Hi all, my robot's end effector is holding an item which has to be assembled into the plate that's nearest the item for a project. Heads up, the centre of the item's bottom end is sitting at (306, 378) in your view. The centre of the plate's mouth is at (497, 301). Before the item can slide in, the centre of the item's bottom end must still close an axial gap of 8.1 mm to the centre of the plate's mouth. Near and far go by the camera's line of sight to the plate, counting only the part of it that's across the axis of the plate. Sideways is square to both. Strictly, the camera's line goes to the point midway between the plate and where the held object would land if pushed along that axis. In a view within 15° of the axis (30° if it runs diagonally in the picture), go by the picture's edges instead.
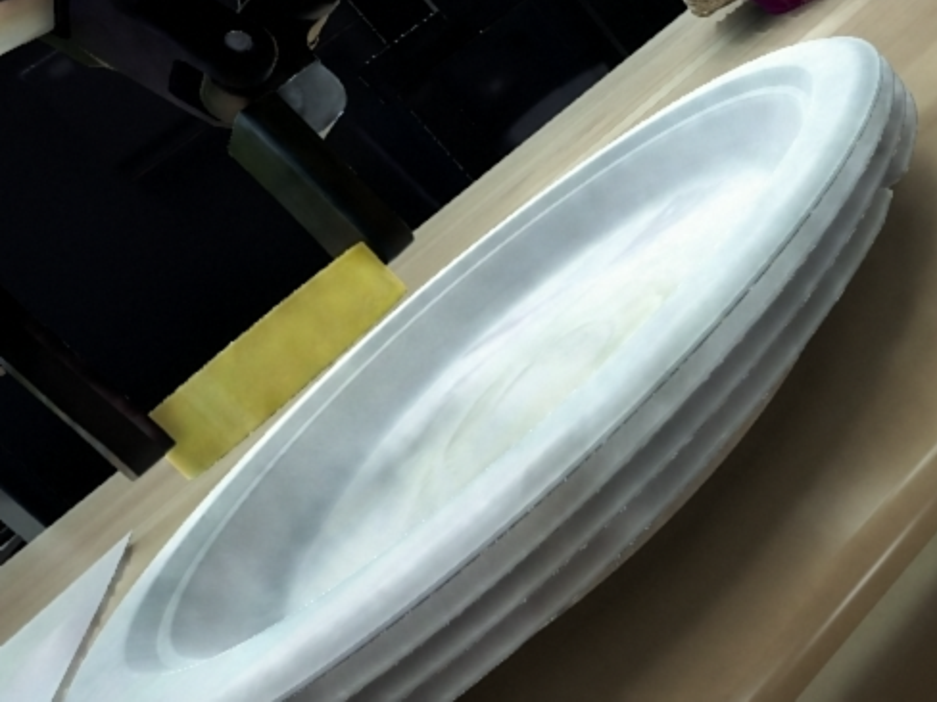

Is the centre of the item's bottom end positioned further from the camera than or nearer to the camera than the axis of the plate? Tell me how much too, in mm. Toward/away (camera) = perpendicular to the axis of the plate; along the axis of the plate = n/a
25 mm further
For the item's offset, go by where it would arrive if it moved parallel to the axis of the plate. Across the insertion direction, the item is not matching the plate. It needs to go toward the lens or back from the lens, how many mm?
Toward the lens, 25 mm.
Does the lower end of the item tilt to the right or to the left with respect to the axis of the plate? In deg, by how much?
1° right
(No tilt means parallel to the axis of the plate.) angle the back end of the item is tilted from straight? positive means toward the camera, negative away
-5°
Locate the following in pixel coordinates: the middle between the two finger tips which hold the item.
(290, 356)
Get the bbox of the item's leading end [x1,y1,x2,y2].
[191, 289, 408, 481]
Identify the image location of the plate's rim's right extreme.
(750, 72)
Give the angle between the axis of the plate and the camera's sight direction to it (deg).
79
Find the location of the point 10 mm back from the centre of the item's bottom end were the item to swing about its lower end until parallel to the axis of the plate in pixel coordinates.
(267, 339)
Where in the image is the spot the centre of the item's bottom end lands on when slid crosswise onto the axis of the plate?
(466, 266)
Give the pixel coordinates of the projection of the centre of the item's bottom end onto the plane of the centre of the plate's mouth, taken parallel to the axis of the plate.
(338, 409)
